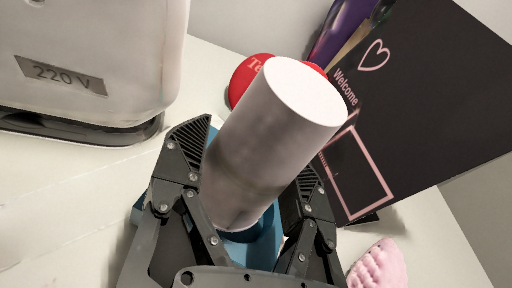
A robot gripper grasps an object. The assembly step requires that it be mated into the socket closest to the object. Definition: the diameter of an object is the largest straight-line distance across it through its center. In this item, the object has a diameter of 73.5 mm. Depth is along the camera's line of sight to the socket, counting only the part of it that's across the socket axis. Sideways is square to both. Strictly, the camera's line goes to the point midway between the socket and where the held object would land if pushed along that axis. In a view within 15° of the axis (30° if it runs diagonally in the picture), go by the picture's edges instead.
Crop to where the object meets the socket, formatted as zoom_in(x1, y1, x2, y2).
zoom_in(90, 68, 310, 288)
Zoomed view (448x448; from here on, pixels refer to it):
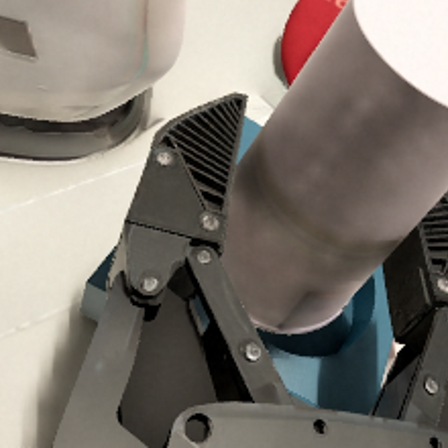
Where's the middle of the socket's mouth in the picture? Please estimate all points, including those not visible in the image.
(305, 273)
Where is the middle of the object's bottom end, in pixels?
(280, 249)
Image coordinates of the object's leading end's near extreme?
(223, 309)
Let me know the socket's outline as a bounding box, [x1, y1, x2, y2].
[229, 203, 375, 357]
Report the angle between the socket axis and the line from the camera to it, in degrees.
33.7
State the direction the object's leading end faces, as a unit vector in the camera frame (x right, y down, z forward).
[-0.44, 0.60, 0.67]
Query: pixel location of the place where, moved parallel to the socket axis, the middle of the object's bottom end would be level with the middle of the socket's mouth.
(265, 267)
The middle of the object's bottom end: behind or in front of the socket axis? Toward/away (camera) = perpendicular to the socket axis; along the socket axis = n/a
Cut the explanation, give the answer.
in front
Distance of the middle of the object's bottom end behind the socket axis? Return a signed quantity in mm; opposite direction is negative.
-11.9
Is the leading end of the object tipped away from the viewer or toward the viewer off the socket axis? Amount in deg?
1.5° toward
